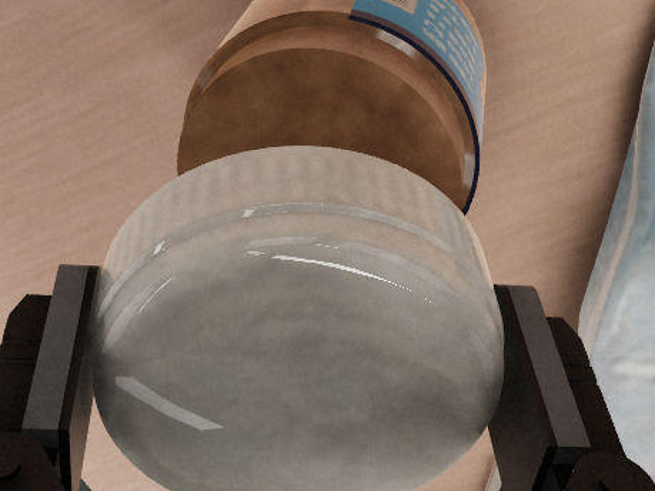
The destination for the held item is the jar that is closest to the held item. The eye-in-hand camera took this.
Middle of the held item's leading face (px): (294,299)
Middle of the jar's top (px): (315,183)
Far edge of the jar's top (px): (276,294)
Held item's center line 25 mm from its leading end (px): (300,409)
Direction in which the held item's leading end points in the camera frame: [-0.03, -0.58, 0.82]
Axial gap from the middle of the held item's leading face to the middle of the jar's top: 37.6 mm
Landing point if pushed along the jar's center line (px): (329,198)
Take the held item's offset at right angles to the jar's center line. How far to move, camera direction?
2.4 mm toward the camera.
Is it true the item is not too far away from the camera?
No
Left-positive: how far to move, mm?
3.9 mm
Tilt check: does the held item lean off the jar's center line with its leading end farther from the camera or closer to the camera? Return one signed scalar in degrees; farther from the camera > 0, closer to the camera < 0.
-5
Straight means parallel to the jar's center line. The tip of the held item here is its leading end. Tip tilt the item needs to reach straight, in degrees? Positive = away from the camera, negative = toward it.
+5°
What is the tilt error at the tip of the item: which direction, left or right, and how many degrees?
Left, 16°
